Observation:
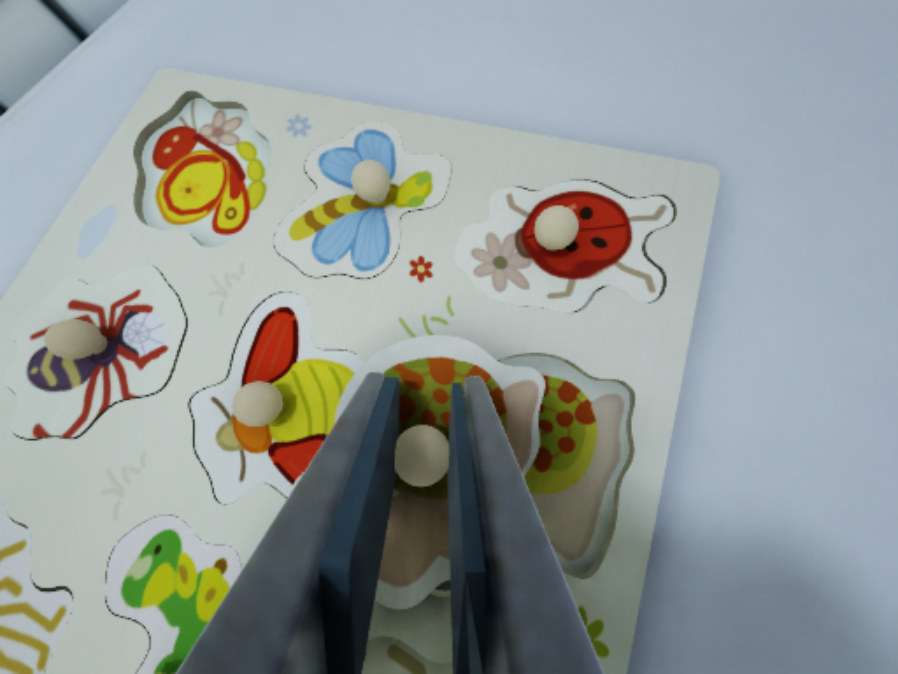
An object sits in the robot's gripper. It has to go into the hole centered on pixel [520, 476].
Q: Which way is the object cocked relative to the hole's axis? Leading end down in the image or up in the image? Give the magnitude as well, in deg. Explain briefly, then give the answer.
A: Leading end at x=415, y=474
10 mm back along its center line: x=413, y=485
If it were straight, that would be at x=406, y=479
The difference has a component of 5.8 px down in the image
At about 5.08 px/mm, that's 5.8 / 5.08 = 1.1 mm
Its rear end leans asin(1.1 / 10) = 6° that way, so its leading end points up in the image
Answer: 6° up

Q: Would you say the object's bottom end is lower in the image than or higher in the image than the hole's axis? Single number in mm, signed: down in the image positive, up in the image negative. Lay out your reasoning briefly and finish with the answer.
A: Leading end at x=415, y=474, hole at x=520, y=476
Gap along the axis ≈ 12.6 mm
Pushed straight in, it lands at x=424, y=469
Its miss has a component of 6.6 px up in the image
Scale that way ≈ 3.97 px/mm
Offset = 6.6 / 3.97 = 1.7 mm
Answer: -1.7

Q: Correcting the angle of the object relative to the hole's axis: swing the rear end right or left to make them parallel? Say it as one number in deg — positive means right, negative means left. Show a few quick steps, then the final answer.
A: Leading end at x=415, y=474
10 mm back along its center line: x=413, y=485
If it were straight, that would be at x=406, y=479
The difference has a component of 7.1 px right
At about 4.65 px/mm, that's 7.1 / 4.65 = 1.5 mm
Its rear end leans asin(1.5 / 10) = 9° that way, so its leading end points left
Answer: -9
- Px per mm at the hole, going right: 3.8
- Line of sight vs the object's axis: 13°
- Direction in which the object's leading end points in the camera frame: [-0.05, 0.15, 0.99]
